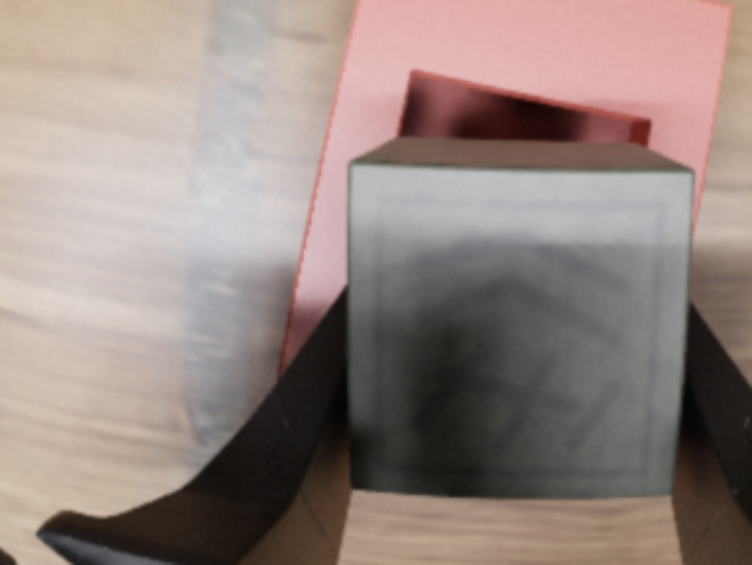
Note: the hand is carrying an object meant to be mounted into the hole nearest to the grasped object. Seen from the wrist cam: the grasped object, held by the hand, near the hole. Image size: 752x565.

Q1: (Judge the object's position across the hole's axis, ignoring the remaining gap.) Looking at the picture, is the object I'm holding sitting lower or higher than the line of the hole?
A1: lower

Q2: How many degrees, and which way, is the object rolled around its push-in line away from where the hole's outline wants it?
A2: 10° counterclockwise.

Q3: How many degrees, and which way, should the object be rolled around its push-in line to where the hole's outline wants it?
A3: 10° clockwise.

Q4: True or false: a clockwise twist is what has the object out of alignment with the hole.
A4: False

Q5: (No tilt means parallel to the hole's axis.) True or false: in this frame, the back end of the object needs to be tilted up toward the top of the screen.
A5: True

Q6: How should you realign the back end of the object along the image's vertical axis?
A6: Tilt it up

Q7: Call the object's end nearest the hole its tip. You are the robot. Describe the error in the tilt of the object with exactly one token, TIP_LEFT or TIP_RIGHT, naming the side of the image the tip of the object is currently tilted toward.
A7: TIP_RIGHT
